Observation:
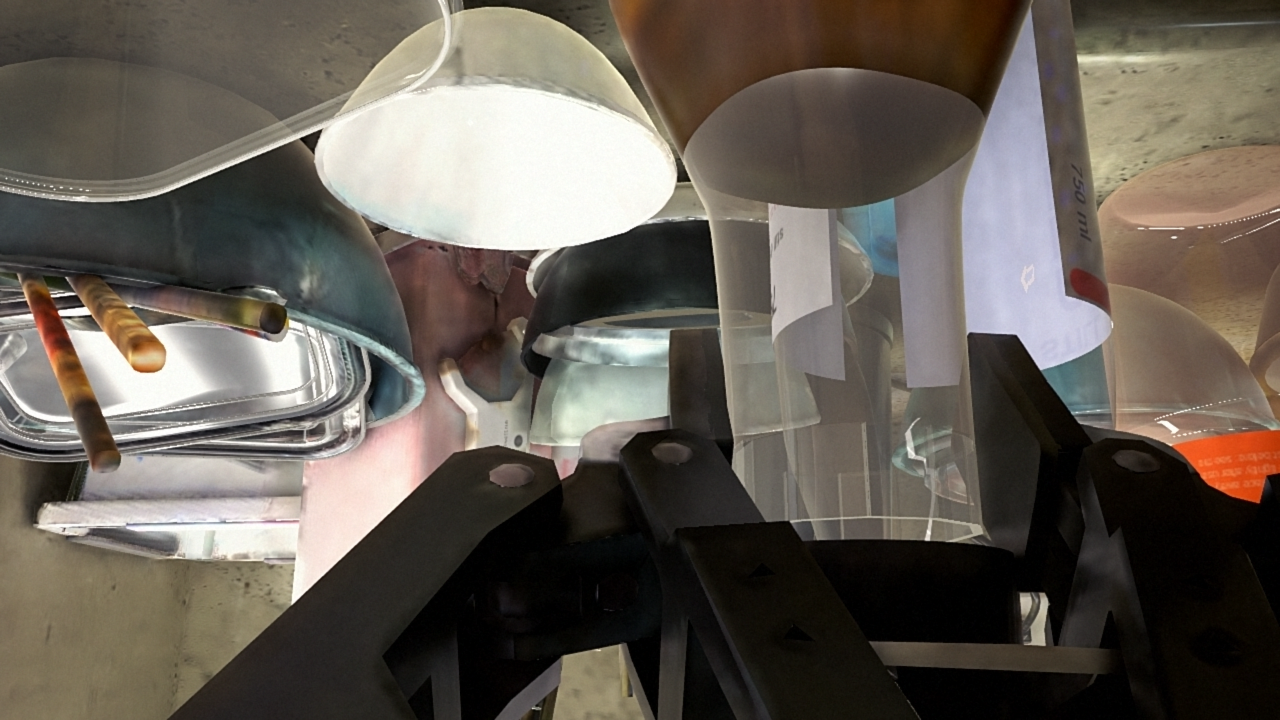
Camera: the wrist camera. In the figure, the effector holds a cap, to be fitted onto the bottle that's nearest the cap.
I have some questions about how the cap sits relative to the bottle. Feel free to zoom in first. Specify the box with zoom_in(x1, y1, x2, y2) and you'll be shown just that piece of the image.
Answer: zoom_in(600, 270, 1050, 720)
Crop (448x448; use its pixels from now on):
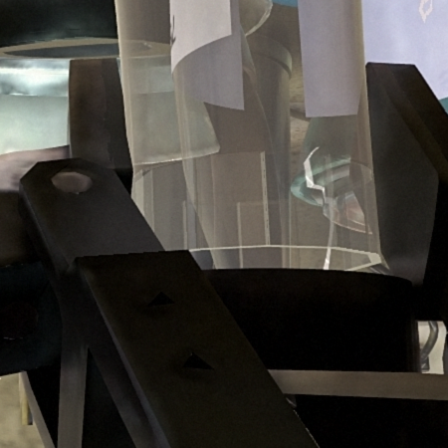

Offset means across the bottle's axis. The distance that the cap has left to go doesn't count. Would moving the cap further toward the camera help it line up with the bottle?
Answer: No

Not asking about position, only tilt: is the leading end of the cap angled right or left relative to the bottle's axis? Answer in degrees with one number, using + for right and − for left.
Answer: +1

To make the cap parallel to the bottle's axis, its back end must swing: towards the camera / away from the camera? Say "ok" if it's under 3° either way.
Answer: ok

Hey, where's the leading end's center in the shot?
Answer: [257, 285]

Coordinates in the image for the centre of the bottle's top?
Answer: [253, 263]

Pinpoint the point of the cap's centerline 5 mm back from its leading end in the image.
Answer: [259, 322]

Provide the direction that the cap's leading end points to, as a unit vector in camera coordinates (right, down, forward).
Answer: [0.02, -0.96, 0.27]

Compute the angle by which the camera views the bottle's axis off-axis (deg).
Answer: 83°

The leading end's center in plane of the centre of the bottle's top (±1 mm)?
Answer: No

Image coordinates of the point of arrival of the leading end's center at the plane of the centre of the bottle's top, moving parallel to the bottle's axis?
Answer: [256, 259]

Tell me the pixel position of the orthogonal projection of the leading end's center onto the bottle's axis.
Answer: [254, 289]

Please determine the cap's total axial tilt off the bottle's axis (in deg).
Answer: 1°
